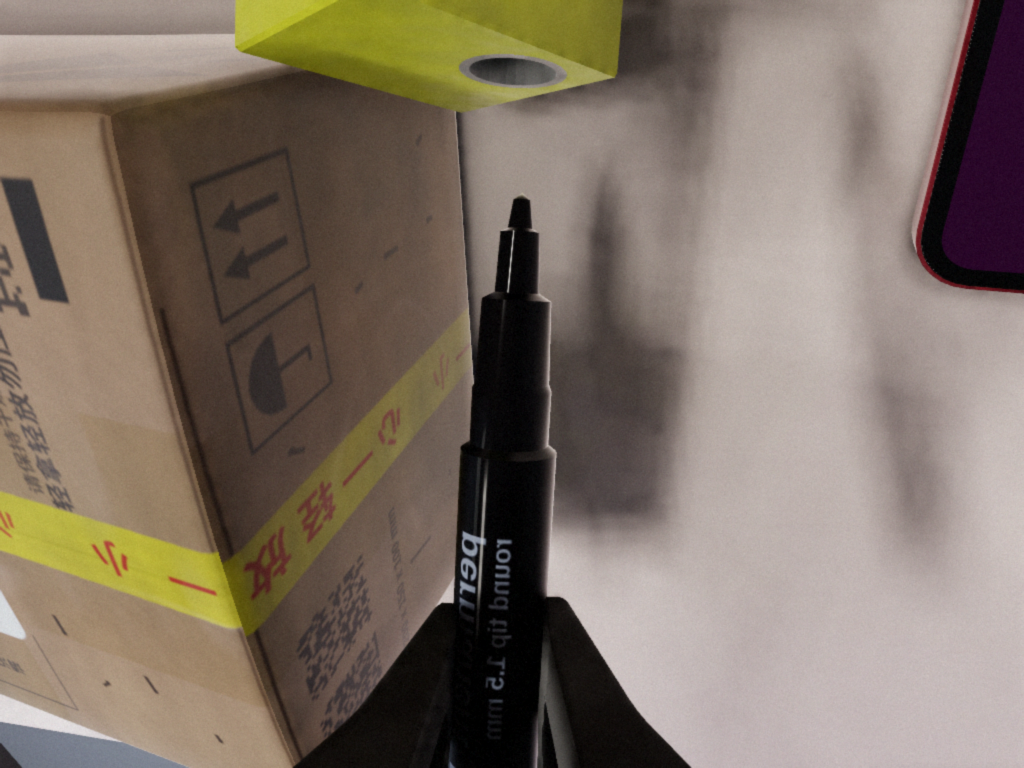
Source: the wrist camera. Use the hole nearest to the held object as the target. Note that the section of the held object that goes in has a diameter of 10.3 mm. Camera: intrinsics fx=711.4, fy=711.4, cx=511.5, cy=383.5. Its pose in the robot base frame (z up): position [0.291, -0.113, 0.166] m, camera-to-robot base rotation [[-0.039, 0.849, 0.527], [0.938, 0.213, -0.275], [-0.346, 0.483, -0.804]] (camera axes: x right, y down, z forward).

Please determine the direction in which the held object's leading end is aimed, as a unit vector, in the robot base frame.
[-0.91, -0.13, -0.39]

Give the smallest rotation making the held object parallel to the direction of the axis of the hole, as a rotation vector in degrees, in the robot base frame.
[0, 0, -1]

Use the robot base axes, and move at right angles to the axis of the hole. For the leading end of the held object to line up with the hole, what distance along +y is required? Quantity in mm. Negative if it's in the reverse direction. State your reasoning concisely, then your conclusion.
Move right ≈ -2.4 mm, along [0.02, 0.95, -0.33]
Move farther from the camera ≈ 3.4 mm, along [0.41, -0.31, -0.86]
y: -2.4 × 0.95 + 3.4 × -0.31 = -3.3 mm
Final answer: -3.3

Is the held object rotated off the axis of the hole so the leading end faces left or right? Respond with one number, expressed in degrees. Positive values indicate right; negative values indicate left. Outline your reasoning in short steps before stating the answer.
Leading end at (522, 192)
50 mm back along its center line: (503, 534)
If it were straight, that would be at (500, 534)
The difference has a component of 3.8 px right
At about 6.68 px/mm, that's 3.8 / 6.68 = 0.6 mm
Its rear end leans asin(0.6 / 50) = 1° that way, so its leading end points left
Final answer: -1

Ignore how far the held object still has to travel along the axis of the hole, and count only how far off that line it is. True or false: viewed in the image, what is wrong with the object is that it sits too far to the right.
True

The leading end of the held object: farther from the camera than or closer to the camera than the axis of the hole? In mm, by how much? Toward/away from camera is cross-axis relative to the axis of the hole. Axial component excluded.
Closer, 3.4 mm

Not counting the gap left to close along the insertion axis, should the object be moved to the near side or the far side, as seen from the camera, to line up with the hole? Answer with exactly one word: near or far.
far
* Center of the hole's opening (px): (512, 72)
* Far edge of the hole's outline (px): (512, 85)
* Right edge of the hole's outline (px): (556, 75)
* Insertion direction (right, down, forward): [0.06, -0.99, -0.13]
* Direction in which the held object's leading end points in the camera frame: [0.05, -0.99, -0.13]
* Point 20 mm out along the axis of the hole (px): (504, 215)
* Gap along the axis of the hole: 17.0 mm
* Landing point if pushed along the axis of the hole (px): (530, 66)
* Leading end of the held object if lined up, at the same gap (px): (505, 194)
